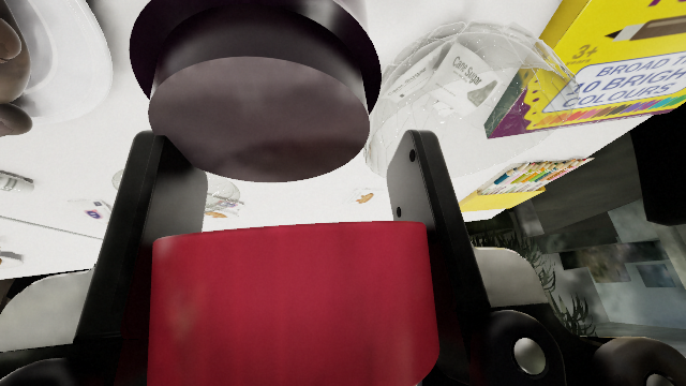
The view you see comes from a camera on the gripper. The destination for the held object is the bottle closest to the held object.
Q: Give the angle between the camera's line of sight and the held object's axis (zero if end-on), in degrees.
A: 87.3
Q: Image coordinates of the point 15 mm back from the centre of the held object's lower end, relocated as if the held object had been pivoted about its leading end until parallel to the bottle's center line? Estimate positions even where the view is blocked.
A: [304, 313]
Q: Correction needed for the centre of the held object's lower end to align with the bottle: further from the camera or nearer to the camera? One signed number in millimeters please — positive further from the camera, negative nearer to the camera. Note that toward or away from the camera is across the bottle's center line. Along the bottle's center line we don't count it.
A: -5.2
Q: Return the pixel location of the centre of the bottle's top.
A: [270, 141]
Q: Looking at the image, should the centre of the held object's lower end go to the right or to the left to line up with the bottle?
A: Left
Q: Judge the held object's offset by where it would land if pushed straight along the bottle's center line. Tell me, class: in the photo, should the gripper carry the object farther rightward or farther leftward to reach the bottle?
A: It should carry it farther leftward.
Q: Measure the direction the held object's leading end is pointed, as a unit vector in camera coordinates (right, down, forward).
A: [-0.07, -0.98, 0.19]
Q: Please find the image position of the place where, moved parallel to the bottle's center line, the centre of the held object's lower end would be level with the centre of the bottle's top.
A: [296, 153]
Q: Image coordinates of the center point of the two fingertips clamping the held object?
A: [297, 143]
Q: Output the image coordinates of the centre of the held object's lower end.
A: [300, 233]
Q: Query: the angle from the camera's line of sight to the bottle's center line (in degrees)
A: 57.0
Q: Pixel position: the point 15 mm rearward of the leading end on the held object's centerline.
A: [303, 311]
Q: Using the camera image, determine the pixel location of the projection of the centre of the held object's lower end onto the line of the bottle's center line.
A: [270, 228]
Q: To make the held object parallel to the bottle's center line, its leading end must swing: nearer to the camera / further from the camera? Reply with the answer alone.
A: Further
